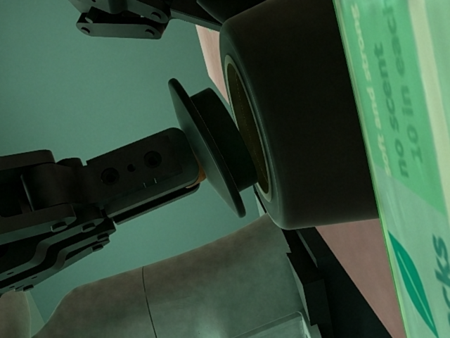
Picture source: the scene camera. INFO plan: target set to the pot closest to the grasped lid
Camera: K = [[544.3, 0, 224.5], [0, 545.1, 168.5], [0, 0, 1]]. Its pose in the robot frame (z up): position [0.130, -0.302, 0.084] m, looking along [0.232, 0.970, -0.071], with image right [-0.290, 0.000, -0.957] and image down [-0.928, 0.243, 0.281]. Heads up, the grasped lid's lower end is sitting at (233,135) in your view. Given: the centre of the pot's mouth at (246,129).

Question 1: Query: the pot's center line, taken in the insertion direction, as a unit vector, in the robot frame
[0.00, 0.00, -1.00]
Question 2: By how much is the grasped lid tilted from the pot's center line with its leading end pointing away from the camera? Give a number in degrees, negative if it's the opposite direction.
1
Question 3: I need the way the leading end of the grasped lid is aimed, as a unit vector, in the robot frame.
[0.19, -0.03, -0.98]
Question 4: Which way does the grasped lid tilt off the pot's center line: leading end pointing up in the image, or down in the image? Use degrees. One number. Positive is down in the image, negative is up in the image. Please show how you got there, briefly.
Leading end at (233,135)
10 mm back along its center line: (210,146)
If it were straight, that would be at (208,142)
The difference has a component of 5.0 px down in the image
At about 2.55 px/mm, that's 5.0 / 2.55 = 2.0 mm
Its rear end leans asin(2.0 / 10) = 12° that way, so its leading end points up in the image
Answer: -12
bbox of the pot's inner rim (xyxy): [227, 62, 268, 194]
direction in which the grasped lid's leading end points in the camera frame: [0.88, -0.46, 0.08]
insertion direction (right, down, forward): [0.96, -0.28, 0.07]
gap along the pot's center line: 6.2 mm
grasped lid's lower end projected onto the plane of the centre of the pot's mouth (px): (248,130)
